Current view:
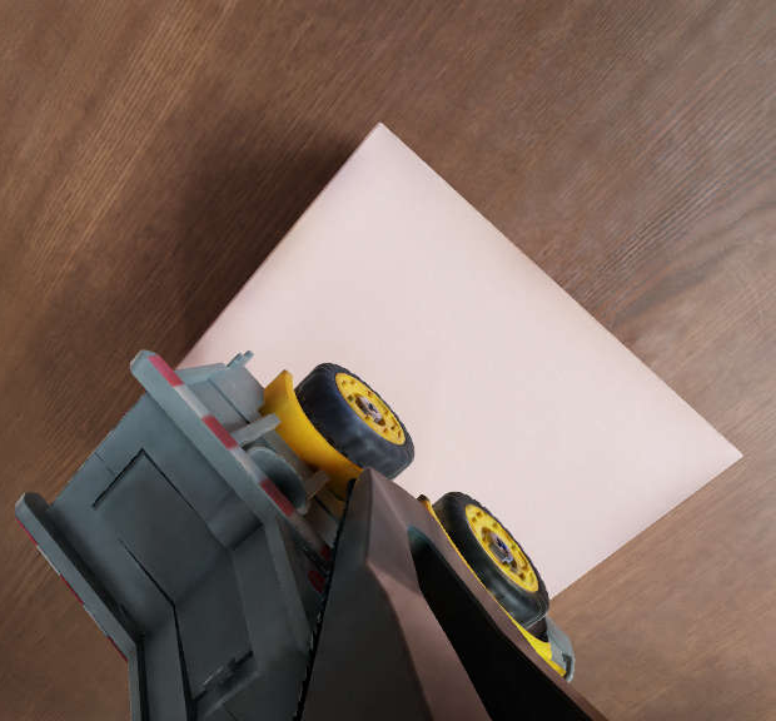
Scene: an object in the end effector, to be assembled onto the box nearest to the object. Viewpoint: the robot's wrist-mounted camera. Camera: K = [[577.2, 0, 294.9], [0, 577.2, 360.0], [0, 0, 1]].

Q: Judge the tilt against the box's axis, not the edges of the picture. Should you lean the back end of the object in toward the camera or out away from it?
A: away
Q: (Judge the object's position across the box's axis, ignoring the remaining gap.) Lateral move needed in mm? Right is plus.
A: 9 mm
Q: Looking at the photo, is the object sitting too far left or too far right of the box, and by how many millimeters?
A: Too far left, 9 mm
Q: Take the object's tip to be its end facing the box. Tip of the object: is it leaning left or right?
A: Right.
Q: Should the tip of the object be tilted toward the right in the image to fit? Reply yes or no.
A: no
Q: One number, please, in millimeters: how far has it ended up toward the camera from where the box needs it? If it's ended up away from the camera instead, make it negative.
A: +14 mm
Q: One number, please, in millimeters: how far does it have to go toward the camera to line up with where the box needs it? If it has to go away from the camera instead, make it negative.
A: -14 mm
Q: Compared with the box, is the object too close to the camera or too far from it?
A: Too close
